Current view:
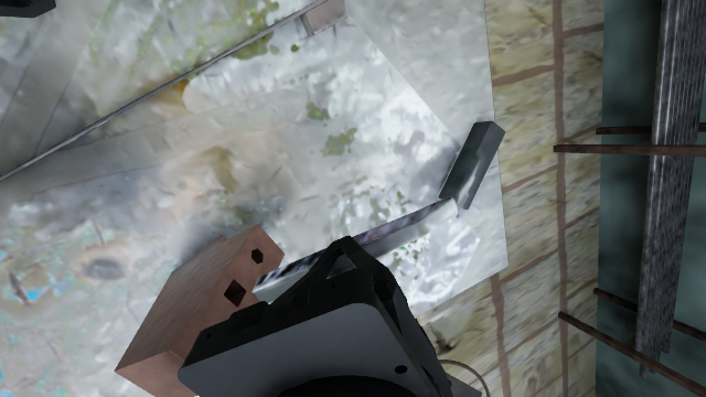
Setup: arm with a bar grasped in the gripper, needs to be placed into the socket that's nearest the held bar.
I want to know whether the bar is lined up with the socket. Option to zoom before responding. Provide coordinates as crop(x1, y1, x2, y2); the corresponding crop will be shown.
crop(190, 230, 350, 390)
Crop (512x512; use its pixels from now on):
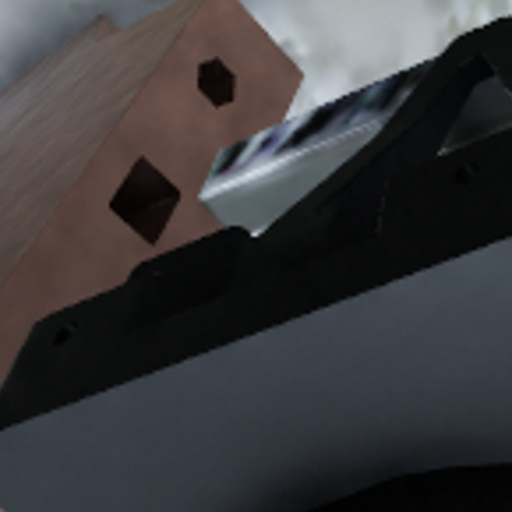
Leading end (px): [225, 194]
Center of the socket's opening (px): [146, 199]
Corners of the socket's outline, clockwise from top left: [140, 153], [183, 194], [153, 247], [106, 206]
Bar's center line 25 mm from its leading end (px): [319, 154]
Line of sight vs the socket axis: 42.8°
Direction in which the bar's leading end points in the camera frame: [-0.89, 0.42, 0.19]
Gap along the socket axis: 32.2 mm
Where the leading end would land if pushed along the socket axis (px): [125, 237]
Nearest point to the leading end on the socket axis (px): [243, 157]
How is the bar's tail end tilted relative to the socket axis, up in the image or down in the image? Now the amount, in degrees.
0.0°
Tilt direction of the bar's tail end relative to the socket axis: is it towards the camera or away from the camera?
Away
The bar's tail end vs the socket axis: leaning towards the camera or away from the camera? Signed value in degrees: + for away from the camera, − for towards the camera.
+7.9
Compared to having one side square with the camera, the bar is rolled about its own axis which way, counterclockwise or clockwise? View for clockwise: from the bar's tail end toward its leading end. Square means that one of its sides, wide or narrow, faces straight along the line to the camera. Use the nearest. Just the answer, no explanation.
Counterclockwise
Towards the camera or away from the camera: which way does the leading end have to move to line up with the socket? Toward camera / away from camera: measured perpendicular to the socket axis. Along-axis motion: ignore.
Away
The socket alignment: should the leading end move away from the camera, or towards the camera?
Away
